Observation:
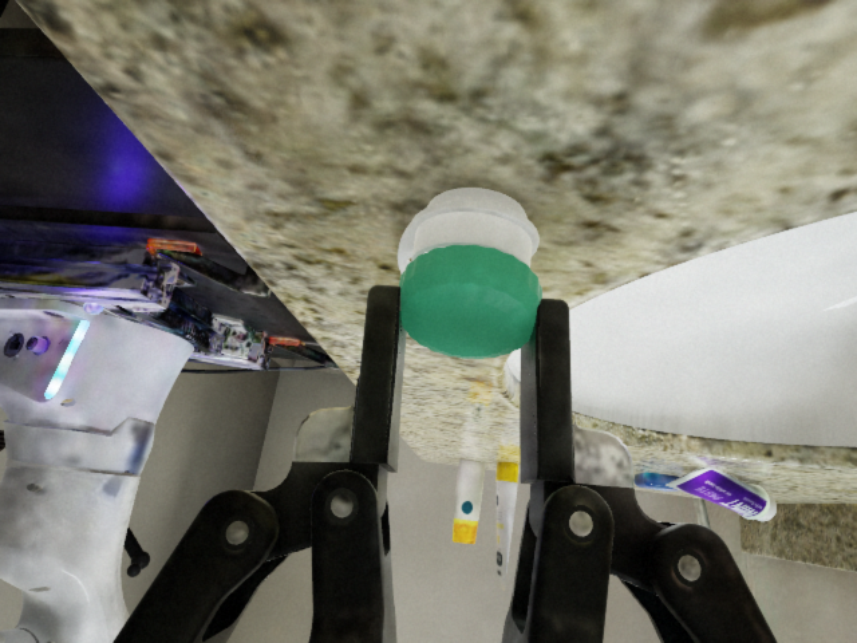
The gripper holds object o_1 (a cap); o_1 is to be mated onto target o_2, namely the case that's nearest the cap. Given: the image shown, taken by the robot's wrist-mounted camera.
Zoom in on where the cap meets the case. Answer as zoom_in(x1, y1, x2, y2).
zoom_in(380, 190, 600, 410)
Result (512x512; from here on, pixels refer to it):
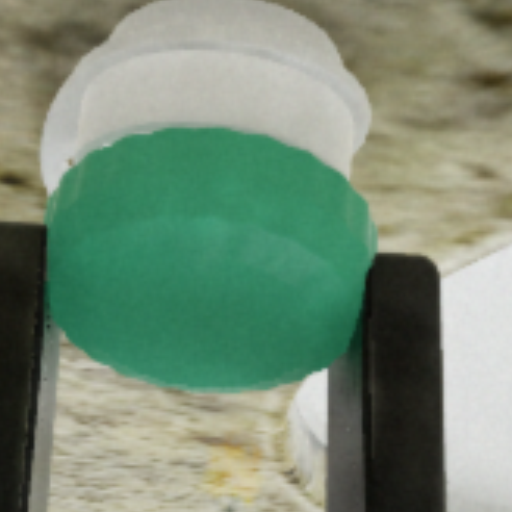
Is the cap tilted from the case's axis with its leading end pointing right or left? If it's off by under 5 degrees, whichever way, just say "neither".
neither
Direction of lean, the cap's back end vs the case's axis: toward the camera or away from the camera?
Toward
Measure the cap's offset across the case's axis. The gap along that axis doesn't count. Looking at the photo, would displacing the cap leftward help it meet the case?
Yes
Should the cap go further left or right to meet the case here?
left
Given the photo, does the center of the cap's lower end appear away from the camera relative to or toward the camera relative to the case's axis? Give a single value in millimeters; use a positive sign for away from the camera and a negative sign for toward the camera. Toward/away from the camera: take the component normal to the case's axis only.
-0.1
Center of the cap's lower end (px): (209, 237)
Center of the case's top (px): (208, 187)
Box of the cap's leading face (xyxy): [44, 124, 378, 329]
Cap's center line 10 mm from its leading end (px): (200, 323)
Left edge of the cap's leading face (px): (44, 220)
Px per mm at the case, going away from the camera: 4.2
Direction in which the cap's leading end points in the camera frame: [0.13, -0.82, 0.56]
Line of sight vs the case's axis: 65.6 degrees
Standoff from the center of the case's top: 5.3 mm
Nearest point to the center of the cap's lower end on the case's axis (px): (202, 237)
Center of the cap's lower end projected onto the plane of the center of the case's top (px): (215, 187)
